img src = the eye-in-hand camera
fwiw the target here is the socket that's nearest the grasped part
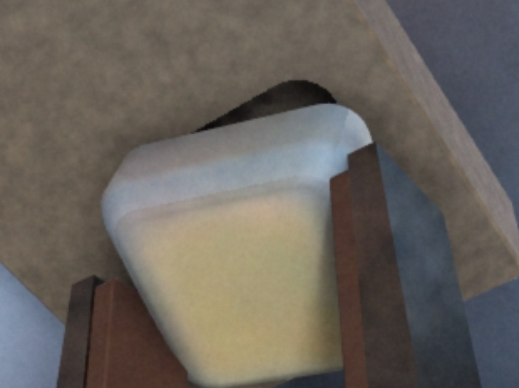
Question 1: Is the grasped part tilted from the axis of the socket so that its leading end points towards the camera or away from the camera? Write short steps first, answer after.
Leading end at (274, 231)
10 mm back along its center line: (259, 276)
If it were straight, that would be at (271, 279)
The difference has a component of 1.6 px towards the camera
At about 6.21 px/mm, that's 1.6 / 6.21 = 0.3 mm
Its back end leans asin(0.3 / 10) = 2° that way, so its leading end points away from the camera
Answer: Away
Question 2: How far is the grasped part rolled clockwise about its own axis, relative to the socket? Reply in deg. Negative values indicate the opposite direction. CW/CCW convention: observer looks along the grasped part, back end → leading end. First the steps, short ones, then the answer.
Across its leading end, its midline runs from (160, 253) to (396, 208)
Matched to the socket, that would run from (174, 275) to (384, 183)
So it's rolled about 14° clockwise
Answer: 14
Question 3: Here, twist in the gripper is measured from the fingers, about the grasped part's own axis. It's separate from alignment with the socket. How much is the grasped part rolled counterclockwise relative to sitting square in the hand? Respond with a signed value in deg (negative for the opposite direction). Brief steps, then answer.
Across its leading end, its midline runs from (160, 253) to (396, 208)
Square in the fingers, that would run from (175, 276) to (383, 182)
So it's rolled about 14° clockwise
Answer: -14
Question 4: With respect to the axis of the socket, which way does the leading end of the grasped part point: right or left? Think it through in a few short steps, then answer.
Leading end at (274, 231)
10 mm back along its center line: (259, 276)
If it were straight, that would be at (271, 279)
The difference has a component of 11.6 px left
At about 8.02 px/mm, that's 11.6 / 8.02 = 1.4 mm
Its back end leans asin(1.4 / 10) = 8° that way, so its leading end points right
Answer: Right
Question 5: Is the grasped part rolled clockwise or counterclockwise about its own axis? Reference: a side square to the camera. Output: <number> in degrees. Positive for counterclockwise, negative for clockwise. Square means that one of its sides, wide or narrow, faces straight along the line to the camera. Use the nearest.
35
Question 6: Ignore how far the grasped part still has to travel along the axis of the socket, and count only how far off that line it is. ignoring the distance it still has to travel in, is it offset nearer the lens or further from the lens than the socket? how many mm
nearer the lens, 1.8 mm
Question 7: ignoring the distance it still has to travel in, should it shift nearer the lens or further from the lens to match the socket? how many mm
further from the lens, 1.8 mm
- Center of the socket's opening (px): (271, 226)
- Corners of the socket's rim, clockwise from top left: (87, 190), (311, 65), (446, 259), (239, 356)
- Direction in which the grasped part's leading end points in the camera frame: [0.14, -0.57, 0.81]
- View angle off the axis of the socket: 36°
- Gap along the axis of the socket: 3.7 mm
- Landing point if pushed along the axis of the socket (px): (275, 215)
